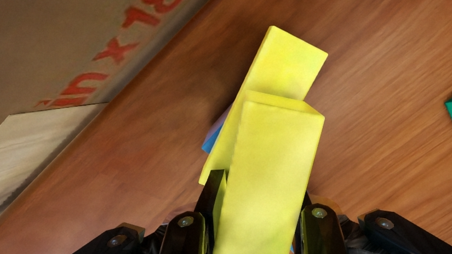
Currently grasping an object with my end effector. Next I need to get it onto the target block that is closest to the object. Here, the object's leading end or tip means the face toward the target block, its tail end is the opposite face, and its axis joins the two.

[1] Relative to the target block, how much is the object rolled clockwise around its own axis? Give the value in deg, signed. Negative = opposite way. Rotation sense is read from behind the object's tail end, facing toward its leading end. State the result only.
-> -13
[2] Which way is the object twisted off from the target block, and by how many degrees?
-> Counterclockwise, 13°
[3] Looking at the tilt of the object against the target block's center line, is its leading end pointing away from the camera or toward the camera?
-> away
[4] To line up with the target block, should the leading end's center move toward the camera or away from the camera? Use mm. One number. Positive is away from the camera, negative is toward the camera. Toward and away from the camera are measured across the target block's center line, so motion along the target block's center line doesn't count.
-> -13
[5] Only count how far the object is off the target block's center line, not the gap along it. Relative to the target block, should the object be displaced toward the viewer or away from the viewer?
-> Toward the viewer
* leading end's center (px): [262, 155]
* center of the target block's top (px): [258, 123]
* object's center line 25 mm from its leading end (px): [265, 183]
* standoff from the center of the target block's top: 8 mm
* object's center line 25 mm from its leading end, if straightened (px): [266, 191]
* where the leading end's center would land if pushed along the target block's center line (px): [261, 147]
